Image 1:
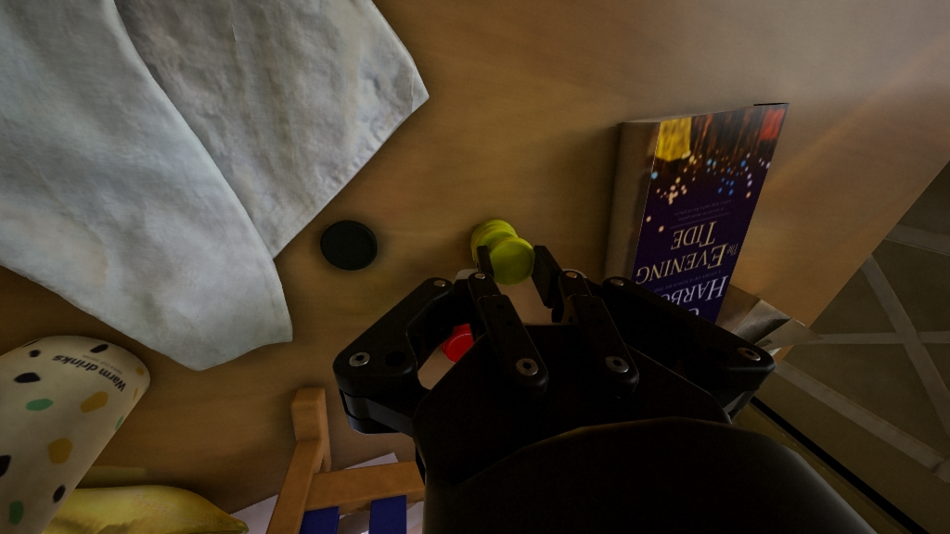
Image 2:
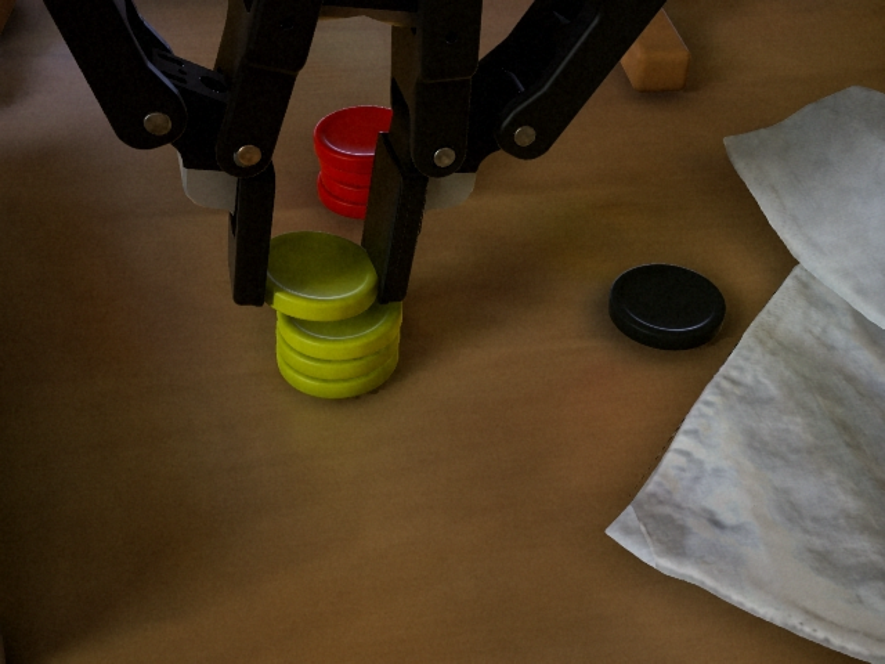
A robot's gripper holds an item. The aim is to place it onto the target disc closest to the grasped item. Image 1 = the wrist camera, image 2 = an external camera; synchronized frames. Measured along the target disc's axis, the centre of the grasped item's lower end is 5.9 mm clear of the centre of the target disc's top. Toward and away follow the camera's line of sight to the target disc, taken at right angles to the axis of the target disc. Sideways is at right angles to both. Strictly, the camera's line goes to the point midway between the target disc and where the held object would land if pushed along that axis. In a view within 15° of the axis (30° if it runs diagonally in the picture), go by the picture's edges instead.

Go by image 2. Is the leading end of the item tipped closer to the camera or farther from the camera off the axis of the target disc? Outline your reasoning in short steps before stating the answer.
If it were straight, the item would be seen about 51° from end-on
It's seen about 54° from end-on
Its tail end leans 54 - 51 = 3° farther from the camera, so its leading end points closer to the camera
=> closer
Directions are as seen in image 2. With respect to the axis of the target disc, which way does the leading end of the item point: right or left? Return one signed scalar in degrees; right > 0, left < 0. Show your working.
Leading end at (314, 283)
10 mm back along its center line: (319, 250)
If it were straight, that would be at (311, 251)
The difference has a component of 7.3 px right
At about 4.13 px/mm, that's 7.3 / 4.13 = 1.8 mm
Its tail end leans asin(1.8 / 10) = 10° that way, so its leading end points left
=> -10
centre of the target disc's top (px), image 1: (498, 253)
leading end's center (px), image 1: (509, 259)
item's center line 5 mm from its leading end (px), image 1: (510, 263)
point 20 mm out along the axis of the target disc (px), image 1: (508, 268)
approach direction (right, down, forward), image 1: [-0.22, -0.46, 0.86]
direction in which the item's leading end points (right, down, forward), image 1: [-0.04, -0.48, 0.88]
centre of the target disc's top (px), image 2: (339, 303)
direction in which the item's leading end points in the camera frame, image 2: [-0.18, 0.77, 0.61]
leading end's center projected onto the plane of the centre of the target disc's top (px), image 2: (316, 301)
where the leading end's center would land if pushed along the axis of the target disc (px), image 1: (506, 255)
